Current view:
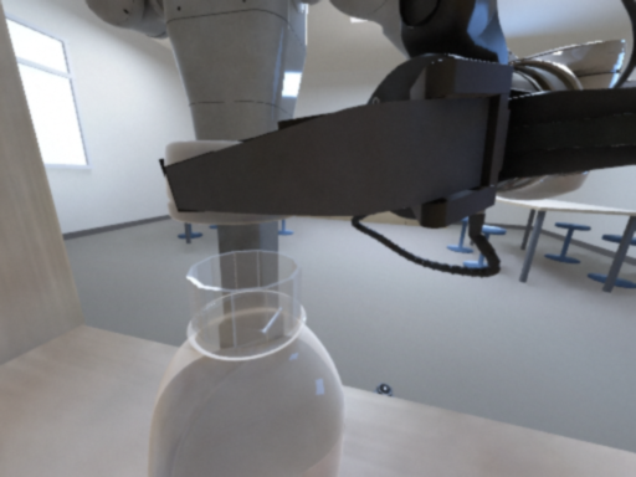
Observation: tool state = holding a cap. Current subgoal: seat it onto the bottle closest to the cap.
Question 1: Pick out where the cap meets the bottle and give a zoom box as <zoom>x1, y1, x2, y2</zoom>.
<zoom>120, 170, 360, 410</zoom>
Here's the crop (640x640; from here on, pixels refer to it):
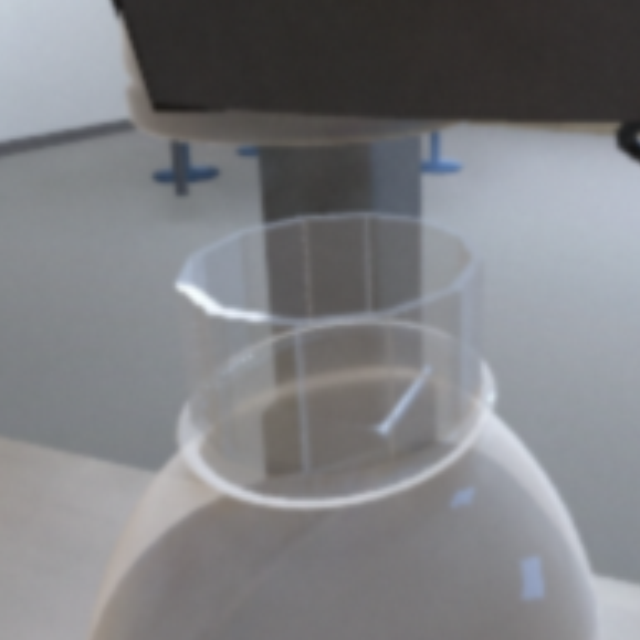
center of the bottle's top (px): (340, 257)
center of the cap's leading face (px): (319, 111)
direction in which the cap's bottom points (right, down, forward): [-0.02, 0.96, 0.27]
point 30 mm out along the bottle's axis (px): (329, 3)
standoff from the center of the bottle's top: 17 mm
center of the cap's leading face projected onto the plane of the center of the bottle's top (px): (325, 235)
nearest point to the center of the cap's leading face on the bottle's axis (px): (334, 122)
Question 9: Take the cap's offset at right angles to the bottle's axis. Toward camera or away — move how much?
8 mm toward the camera.
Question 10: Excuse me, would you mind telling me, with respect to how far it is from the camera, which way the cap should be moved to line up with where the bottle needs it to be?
Nearer the camera
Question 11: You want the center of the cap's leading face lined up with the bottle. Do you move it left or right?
right
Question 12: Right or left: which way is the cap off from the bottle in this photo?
It's off to the left.
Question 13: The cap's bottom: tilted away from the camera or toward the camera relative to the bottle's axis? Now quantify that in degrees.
away, 0.5°
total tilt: 1.5°
